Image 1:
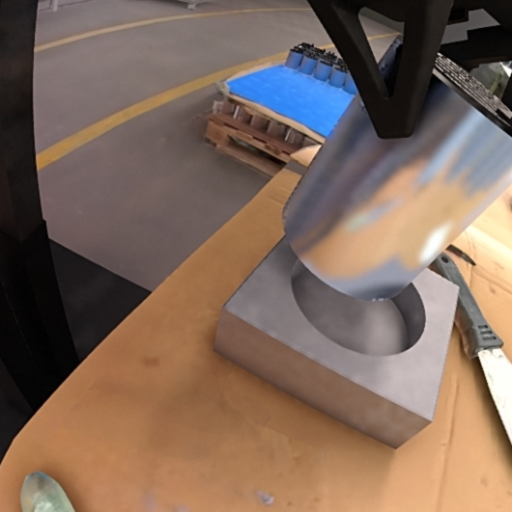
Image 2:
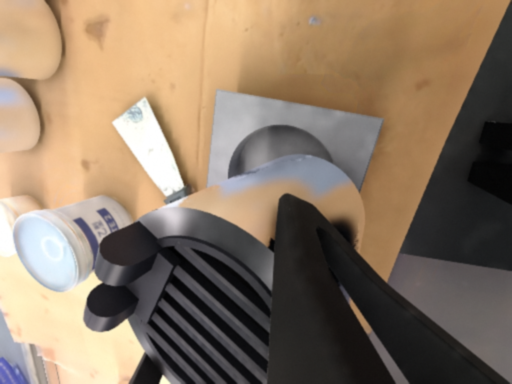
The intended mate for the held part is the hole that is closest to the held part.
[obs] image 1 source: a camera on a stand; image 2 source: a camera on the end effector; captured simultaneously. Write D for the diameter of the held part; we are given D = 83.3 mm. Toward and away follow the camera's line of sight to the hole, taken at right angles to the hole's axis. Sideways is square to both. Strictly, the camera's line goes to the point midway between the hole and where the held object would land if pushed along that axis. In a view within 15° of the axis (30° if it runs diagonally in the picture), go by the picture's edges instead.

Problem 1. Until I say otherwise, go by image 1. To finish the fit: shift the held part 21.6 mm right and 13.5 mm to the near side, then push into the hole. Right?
No. Tilt the held part's tail end 9° left, pivoting on its leading end. Then make that move, and guide it straight in.
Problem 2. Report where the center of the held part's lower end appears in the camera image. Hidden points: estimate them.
(348, 240)
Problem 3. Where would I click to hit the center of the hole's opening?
(361, 293)
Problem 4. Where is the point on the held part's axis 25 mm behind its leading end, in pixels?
(372, 210)
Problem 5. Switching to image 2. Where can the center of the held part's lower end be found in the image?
(299, 214)
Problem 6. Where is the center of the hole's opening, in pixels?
(279, 181)
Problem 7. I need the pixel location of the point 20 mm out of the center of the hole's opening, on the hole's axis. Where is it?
(273, 189)
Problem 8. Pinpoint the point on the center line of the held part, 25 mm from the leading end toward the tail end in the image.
(287, 228)
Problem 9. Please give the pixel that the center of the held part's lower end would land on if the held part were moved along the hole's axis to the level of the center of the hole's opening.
(302, 205)
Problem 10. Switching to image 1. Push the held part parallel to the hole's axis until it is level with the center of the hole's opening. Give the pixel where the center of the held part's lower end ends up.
(337, 262)
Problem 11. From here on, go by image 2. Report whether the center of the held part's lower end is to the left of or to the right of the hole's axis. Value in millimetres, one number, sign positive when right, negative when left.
24.3
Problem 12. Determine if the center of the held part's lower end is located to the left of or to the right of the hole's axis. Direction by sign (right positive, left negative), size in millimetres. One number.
24.3
